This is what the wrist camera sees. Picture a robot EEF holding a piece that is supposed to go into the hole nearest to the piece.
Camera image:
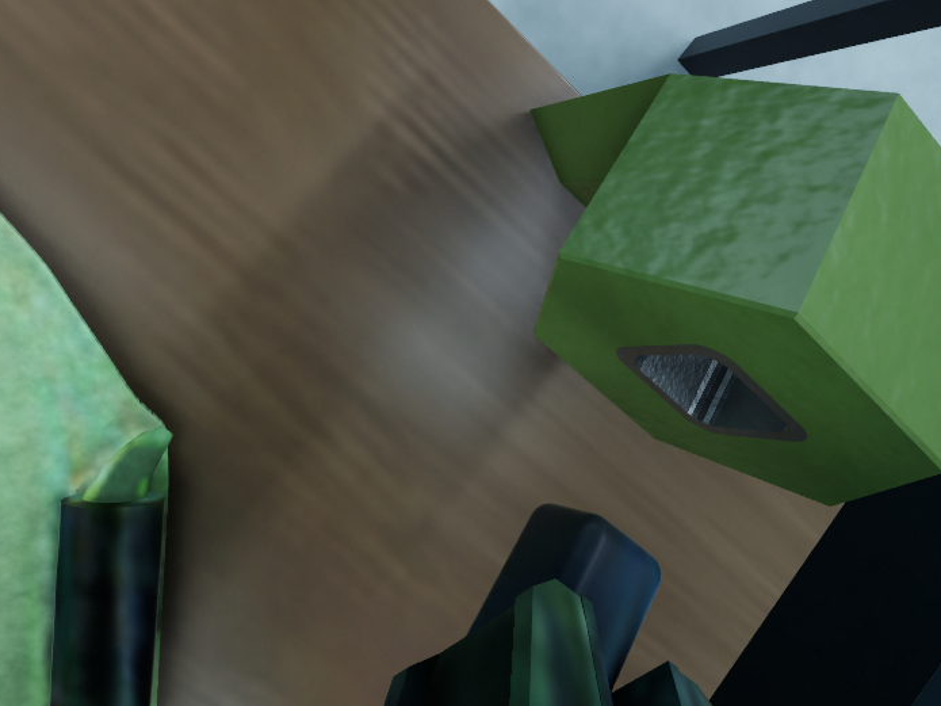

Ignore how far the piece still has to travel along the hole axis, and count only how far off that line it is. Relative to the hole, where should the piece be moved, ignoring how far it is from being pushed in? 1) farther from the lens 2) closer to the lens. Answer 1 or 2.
1
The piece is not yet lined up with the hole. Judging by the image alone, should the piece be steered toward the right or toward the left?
Toward the right
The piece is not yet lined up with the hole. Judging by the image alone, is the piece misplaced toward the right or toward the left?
Toward the left
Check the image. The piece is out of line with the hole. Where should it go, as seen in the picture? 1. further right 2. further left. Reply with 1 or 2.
1
